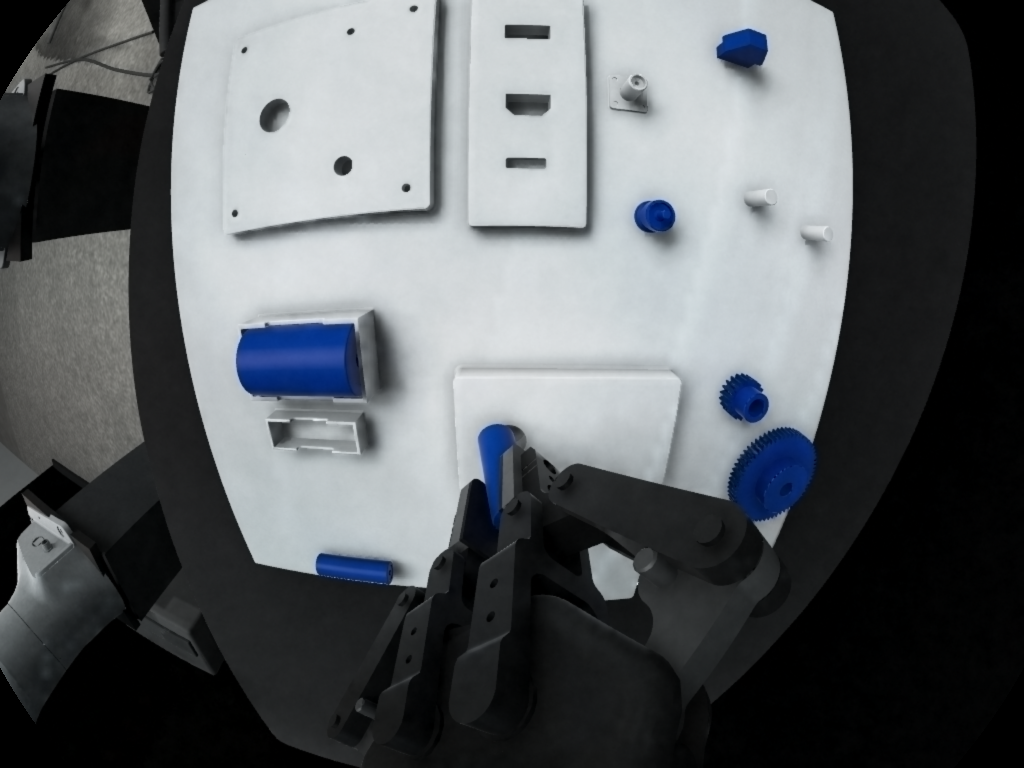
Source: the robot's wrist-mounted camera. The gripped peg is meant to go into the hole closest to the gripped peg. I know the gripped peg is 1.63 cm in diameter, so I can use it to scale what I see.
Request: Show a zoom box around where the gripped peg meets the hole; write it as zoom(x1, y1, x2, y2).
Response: zoom(450, 380, 550, 480)
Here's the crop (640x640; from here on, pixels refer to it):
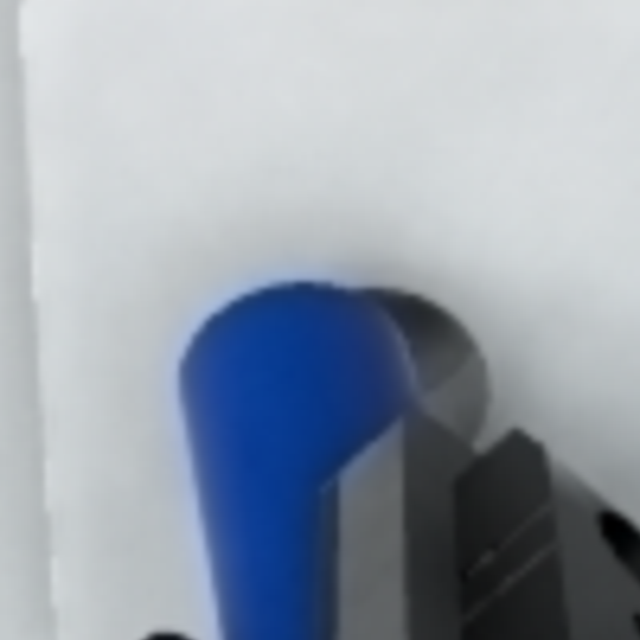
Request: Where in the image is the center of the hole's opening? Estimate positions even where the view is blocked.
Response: (373, 393)
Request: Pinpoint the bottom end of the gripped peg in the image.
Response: (292, 373)
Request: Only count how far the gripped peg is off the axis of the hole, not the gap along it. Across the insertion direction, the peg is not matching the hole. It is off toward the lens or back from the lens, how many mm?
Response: Toward the lens, 4.4 mm.
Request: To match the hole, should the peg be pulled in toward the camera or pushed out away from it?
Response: Pushed out
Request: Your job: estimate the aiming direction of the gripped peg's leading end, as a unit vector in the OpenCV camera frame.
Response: [-0.17, -0.49, 0.86]
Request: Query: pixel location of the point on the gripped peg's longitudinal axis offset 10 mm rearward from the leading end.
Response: (313, 462)
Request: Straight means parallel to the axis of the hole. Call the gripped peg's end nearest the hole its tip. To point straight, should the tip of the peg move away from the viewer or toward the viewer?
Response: away
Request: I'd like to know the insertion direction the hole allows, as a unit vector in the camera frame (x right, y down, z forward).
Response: [0.00, -0.35, 0.94]
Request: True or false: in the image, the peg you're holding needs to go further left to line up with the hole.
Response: False
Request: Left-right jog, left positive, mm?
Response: -5.8 mm
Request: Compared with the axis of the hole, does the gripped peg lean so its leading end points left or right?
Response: left
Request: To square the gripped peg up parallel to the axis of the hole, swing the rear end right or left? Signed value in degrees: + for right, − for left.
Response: -10
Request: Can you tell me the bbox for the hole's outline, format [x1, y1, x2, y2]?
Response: [257, 290, 488, 493]
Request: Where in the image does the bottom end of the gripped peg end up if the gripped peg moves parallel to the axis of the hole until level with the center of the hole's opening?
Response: (295, 336)
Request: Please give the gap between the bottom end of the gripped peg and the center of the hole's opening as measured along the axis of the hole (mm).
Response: 5.6 mm
